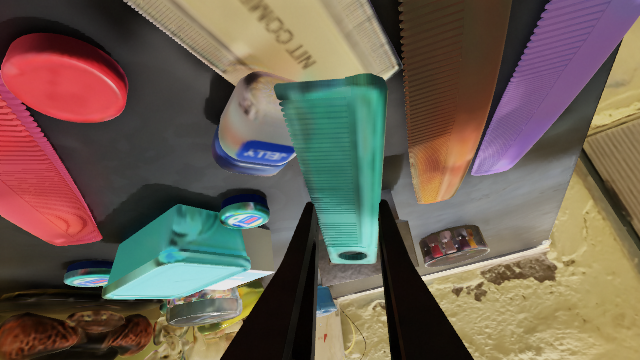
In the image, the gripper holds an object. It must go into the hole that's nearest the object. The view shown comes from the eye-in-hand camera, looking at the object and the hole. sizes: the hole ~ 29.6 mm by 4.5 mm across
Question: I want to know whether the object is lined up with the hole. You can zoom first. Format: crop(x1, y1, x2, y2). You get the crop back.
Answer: crop(250, 130, 480, 360)
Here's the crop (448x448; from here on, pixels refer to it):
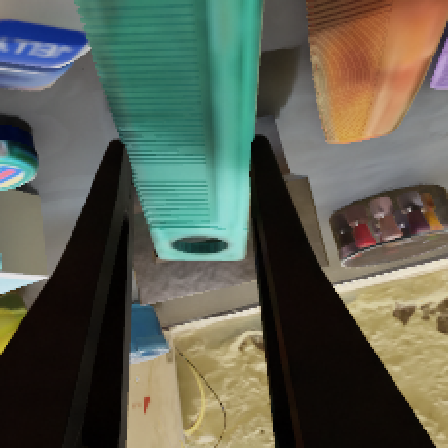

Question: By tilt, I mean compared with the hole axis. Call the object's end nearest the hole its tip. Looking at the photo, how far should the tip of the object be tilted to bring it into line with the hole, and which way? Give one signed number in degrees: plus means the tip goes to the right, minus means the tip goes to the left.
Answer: -4°

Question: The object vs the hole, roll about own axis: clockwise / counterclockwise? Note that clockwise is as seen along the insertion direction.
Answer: Clockwise

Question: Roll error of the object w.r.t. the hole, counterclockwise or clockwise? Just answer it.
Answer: Clockwise

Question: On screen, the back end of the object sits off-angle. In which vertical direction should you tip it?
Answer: Down

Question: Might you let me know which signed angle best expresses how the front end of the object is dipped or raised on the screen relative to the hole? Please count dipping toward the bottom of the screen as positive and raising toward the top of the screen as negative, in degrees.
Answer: +26°

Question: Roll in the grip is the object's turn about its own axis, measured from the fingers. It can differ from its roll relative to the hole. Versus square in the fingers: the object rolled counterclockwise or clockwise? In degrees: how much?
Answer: 1° clockwise

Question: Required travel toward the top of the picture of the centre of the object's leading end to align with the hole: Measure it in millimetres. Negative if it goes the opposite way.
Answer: 0

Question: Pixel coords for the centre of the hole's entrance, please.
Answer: [193, 249]

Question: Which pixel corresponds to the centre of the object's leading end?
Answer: [202, 255]

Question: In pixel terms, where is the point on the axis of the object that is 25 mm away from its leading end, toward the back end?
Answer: [198, 229]

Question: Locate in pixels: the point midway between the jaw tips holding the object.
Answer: [188, 149]

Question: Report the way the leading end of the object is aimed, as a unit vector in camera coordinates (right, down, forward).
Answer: [0.14, 0.52, 0.84]

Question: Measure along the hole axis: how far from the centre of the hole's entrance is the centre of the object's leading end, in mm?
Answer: Hard to tell when looking along the axis: about 0 to 20 mm. A look from the side would settle it.

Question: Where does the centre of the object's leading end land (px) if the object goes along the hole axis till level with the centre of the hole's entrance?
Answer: [200, 248]

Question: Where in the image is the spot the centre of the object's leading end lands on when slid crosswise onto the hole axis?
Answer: [193, 257]

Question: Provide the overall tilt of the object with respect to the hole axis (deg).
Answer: 26
